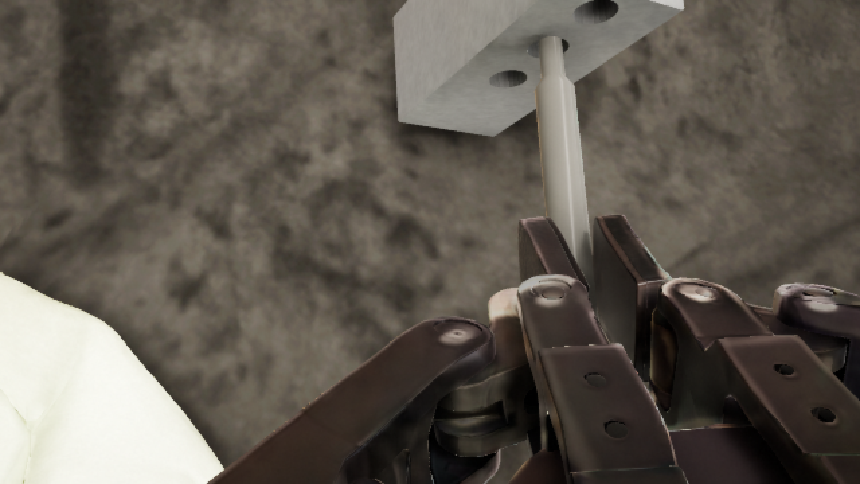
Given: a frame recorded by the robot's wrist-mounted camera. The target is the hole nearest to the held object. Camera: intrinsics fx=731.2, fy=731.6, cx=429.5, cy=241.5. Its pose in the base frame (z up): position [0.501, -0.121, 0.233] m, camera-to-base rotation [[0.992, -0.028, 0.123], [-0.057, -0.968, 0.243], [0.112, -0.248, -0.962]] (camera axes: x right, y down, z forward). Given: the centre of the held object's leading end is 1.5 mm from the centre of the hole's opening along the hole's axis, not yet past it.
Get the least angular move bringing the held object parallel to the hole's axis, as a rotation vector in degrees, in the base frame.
[-1, 0, 0]

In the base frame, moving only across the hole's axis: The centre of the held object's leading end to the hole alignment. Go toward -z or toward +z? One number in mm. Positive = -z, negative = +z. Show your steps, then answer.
Move to the right ≈ -0.6 mm, along [0.95, 0.00, 0.32]
Move away from the viewer ≈ 6.2 mm, along [0.32, 0.00, -0.95]
z: -0.6 × 0.32 + 6.2 × -0.95 = -6.1 mm
Answer: 6.1

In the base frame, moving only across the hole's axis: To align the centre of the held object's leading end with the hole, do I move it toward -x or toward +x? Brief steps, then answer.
Move to the right ≈ -0.6 mm, along [0.95, 0.00, 0.32]
Move away from the viewer ≈ 6.2 mm, along [0.32, 0.00, -0.95]
x: -0.6 × 0.95 + 6.2 × 0.32 = 1.4 mm
Answer: +x

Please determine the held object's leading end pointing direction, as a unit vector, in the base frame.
[0.00, 1.00, 0.02]

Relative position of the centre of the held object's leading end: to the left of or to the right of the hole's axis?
Right

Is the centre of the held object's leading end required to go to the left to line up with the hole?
Yes

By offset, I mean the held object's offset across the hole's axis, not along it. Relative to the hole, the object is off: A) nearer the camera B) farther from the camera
A

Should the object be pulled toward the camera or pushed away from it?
pushed
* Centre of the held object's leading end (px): [549, 41]
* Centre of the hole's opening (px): [548, 48]
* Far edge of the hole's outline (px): [549, 58]
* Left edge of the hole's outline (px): [527, 51]
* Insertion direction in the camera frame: [-0.06, -0.97, 0.24]
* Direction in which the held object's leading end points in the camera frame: [-0.05, -0.97, 0.23]
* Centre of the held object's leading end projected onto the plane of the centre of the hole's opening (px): [549, 36]
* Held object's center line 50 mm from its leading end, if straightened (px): [569, 229]
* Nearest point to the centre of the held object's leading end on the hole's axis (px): [548, 53]
